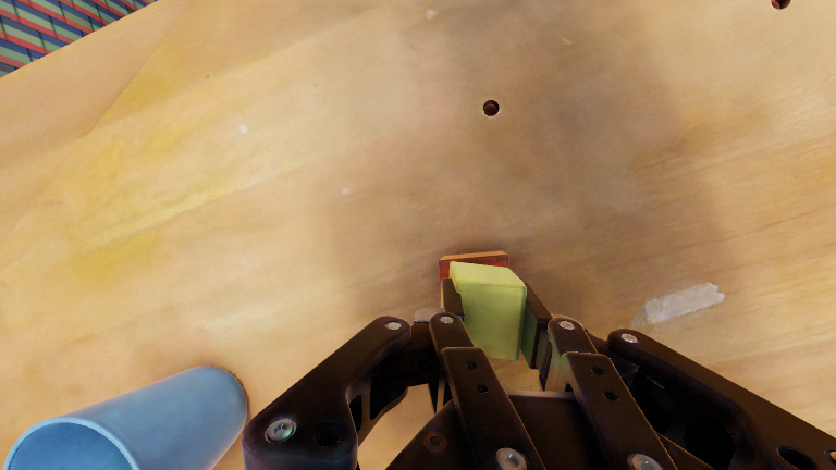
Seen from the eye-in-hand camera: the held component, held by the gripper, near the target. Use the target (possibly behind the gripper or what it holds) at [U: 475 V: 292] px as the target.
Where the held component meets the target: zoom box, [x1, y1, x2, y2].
[400, 210, 530, 340]
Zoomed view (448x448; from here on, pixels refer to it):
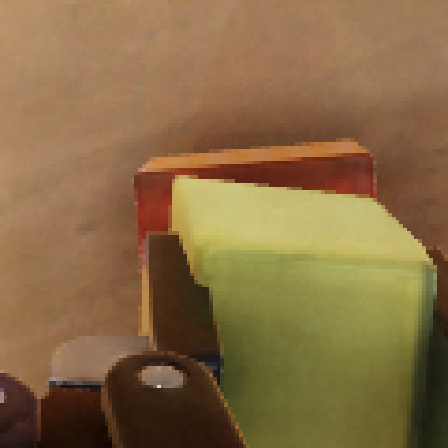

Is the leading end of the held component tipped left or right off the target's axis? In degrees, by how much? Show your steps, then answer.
Leading end at [266, 291]
20 mm back along its center line: [275, 350]
If it were straight, that would be at [271, 321]
The difference has a component of 4.3 px right
At about 7.76 px/mm, that's 4.3 / 7.76 = 0.6 mm
Its rear end leans asin(0.6 / 20) = 2° that way, so its leading end points left
=> 2 degrees left

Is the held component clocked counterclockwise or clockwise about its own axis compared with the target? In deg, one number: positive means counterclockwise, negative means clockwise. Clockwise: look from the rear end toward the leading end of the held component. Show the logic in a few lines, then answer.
Across its leading end, its midline runs from [166, 284] to [367, 298]
Matched to the target, that would run from [167, 298] to [367, 283]
So it's rolled about 9° clockwise
=> -9

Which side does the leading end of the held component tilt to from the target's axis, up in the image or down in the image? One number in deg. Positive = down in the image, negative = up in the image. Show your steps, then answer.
Leading end at [266, 291]
20 mm back along its center line: [275, 350]
If it were straight, that would be at [271, 321]
The difference has a component of 29.6 px down in the image
At about 7.61 px/mm, that's 29.6 / 7.61 = 3.9 mm
Its rear end leans asin(3.9 / 20) = 11° that way, so its leading end points up in the image
=> -11
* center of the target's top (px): [261, 282]
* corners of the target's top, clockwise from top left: [128, 172], [374, 150], [398, 395], [151, 410]
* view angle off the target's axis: 11 degrees
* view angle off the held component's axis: 22 degrees
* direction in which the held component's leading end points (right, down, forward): [0.11, -0.21, 0.97]

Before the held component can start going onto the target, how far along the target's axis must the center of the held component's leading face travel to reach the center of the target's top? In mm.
Can't tell exactly from nearly end-on: about 0 to 11 mm. A side view would settle it.
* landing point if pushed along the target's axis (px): [264, 283]
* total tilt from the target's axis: 11 degrees
